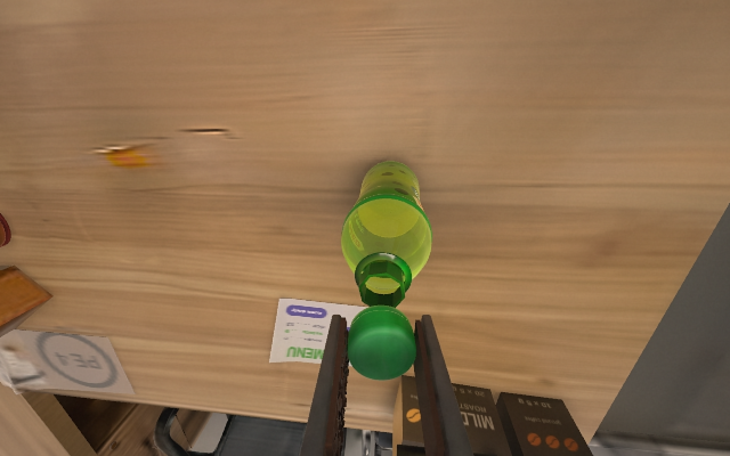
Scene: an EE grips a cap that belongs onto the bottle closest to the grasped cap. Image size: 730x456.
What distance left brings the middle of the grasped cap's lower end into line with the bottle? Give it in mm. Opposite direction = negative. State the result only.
+1
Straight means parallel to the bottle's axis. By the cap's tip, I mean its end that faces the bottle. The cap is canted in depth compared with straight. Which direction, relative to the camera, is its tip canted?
Away from the camera
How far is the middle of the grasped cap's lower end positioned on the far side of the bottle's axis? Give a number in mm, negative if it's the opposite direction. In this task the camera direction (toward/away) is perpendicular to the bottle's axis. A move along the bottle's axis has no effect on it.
+9
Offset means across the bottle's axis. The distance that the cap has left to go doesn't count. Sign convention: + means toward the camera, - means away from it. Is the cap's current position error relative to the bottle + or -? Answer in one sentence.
The error is -.
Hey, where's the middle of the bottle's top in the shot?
(381, 292)
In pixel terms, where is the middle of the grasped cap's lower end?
(380, 331)
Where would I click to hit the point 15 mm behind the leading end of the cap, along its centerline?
(382, 355)
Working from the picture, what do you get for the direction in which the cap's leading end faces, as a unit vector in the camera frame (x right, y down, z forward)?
[0.02, -0.33, 0.94]
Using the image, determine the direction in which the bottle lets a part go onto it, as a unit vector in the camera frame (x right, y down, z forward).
[0.11, -0.41, 0.91]
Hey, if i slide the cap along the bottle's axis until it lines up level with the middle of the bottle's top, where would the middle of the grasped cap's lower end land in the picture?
(382, 305)
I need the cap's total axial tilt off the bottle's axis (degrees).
7 degrees
